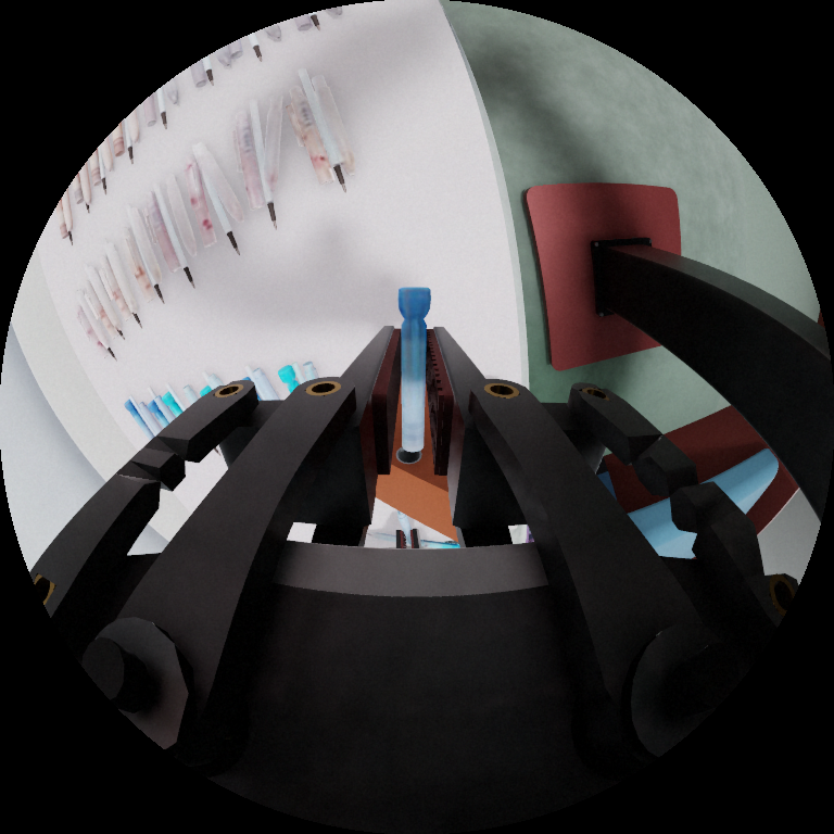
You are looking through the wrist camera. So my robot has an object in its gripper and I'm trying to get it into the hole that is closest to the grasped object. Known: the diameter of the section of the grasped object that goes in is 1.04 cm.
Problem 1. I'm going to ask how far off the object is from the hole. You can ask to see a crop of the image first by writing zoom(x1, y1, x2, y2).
zoom(330, 380, 450, 500)
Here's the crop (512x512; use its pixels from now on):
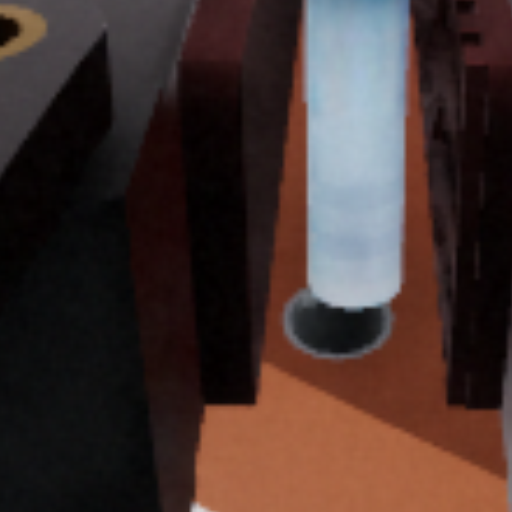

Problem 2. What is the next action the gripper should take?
Tilt the object's back end 12° toward the camera, pivoting on its leading end. Move the object 2.0 mm left and 3.6 mm away from the camera. Then push it straight in.

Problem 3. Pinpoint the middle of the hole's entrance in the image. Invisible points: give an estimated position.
[337, 319]

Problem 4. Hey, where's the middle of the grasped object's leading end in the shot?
[354, 283]

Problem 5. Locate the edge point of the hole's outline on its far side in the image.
[338, 285]

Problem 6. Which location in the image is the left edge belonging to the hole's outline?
[289, 318]

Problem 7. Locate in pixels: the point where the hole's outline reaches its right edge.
[386, 319]

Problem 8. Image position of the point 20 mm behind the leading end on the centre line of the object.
[355, 126]

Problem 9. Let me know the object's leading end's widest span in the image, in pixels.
92

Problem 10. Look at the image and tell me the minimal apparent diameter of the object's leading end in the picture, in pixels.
48

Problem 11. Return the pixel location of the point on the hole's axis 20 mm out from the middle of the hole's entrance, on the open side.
[338, 193]

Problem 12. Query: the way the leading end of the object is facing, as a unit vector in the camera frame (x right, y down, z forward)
[-0.01, 0.90, 0.44]

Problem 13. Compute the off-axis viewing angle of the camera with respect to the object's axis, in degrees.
58

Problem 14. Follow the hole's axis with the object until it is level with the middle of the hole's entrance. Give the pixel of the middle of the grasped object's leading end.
[354, 340]

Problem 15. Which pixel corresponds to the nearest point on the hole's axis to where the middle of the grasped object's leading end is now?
[338, 262]

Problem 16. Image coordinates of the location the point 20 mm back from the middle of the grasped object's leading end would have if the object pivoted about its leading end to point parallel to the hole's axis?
[357, 145]
